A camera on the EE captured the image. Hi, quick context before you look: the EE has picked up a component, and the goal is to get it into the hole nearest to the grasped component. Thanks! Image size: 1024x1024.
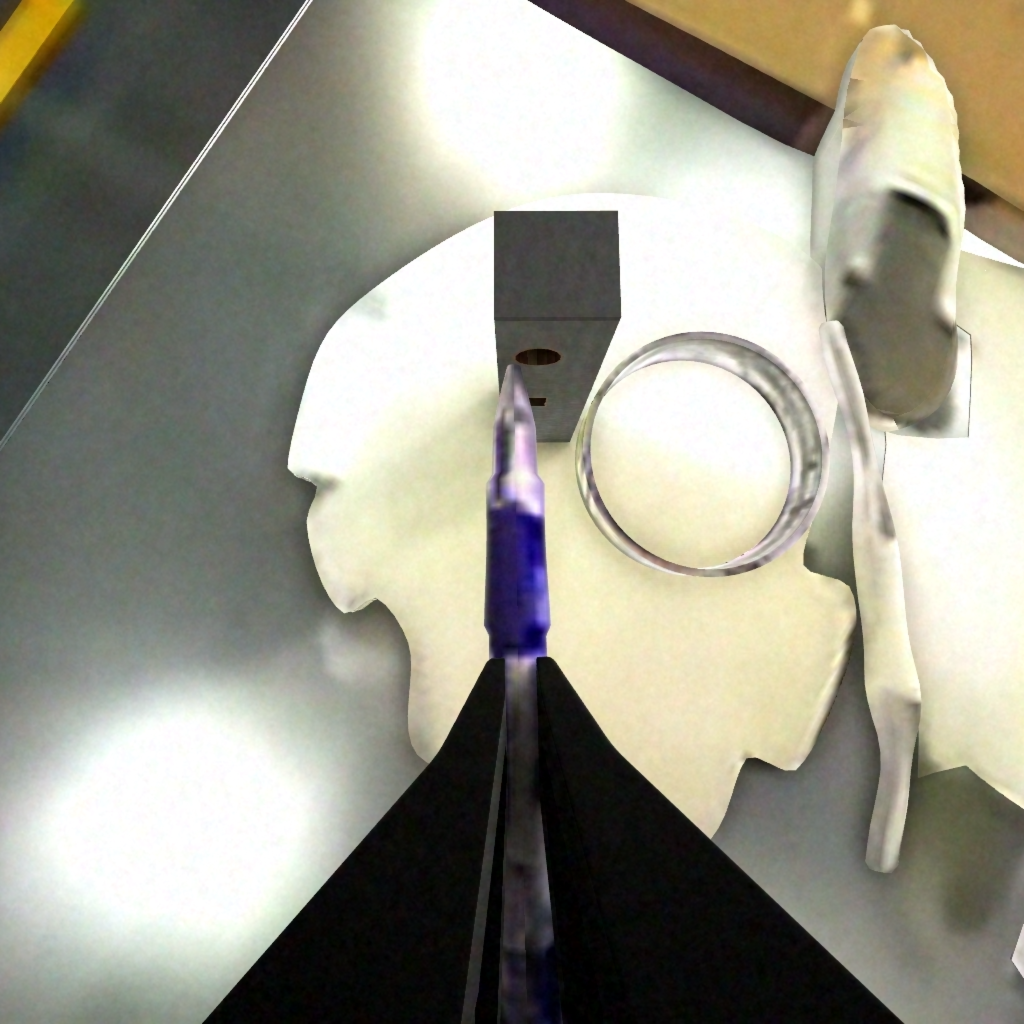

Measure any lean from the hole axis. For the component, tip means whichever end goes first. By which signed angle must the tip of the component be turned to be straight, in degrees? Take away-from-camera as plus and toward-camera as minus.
-3°
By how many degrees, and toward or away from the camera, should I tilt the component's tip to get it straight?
3 degrees, toward the camera.
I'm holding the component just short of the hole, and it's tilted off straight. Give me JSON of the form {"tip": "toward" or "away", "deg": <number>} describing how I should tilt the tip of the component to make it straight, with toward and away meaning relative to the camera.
{"tip": "toward", "deg": 3}
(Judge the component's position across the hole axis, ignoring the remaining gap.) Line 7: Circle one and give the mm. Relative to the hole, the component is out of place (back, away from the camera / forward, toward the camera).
Forward, toward the camera, 4 mm
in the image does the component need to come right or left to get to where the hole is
right
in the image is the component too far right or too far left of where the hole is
too far left
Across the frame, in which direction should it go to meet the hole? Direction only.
right
